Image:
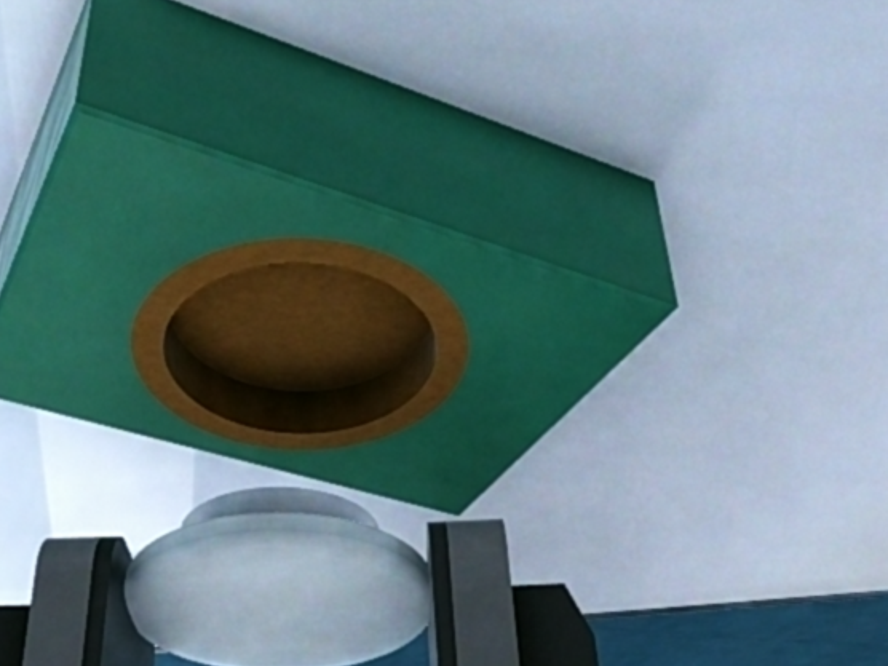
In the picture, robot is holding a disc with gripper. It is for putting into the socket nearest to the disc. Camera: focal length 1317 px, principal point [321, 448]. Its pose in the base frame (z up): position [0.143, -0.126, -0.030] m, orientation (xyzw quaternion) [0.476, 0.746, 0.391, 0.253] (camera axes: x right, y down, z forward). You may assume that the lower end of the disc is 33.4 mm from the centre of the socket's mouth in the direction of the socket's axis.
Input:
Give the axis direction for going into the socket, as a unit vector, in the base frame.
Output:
[0.00, 0.00, -1.00]
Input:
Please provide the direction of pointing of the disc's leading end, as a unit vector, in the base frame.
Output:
[-0.05, -0.04, -1.00]
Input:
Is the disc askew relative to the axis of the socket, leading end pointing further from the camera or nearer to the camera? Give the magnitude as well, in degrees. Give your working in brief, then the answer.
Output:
If it were straight, the disc would be seen about 59° from end-on
It's seen about 63° from end-on
Its tail end leans 63 - 59 = 4° further from the camera, so its leading end points nearer to the camera
So: Nearer, 4°
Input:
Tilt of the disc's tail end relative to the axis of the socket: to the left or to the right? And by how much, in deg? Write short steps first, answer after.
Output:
Leading end at [280, 535]
10 mm back along its center line: [279, 631]
If it were straight, that would be at [277, 629]
The difference has a component of 1.5 px to the right
At about 10.85 px/mm, that's 1.5 / 10.85 = 0.1 mm
Its tail end leans asin(0.1 / 10) = 1° that way, so its leading end points to the left
So: Right, 1°
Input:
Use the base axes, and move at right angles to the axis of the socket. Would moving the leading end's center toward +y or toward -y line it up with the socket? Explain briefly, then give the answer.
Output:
Move to the right ≈ 1.7 mm, along [-0.39, 0.92, 0.00]
Move further from the camera ≈ 14.1 mm, along [0.92, 0.39, 0.00]
y: 1.7 × 0.92 + 14.1 × 0.39 = 7.1 mm
So: +y
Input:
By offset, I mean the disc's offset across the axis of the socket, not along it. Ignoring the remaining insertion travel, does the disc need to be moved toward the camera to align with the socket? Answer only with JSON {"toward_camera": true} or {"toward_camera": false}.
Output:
{"toward_camera": false}
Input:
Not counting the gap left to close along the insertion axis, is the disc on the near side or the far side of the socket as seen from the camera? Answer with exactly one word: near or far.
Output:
near
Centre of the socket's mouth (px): [299, 355]
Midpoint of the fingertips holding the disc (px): [281, 634]
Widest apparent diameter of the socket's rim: 273 px
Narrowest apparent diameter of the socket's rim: 170 px
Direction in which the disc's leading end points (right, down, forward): [-0.01, -0.86, 0.52]
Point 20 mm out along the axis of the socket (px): [297, 496]
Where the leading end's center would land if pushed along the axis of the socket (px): [286, 275]
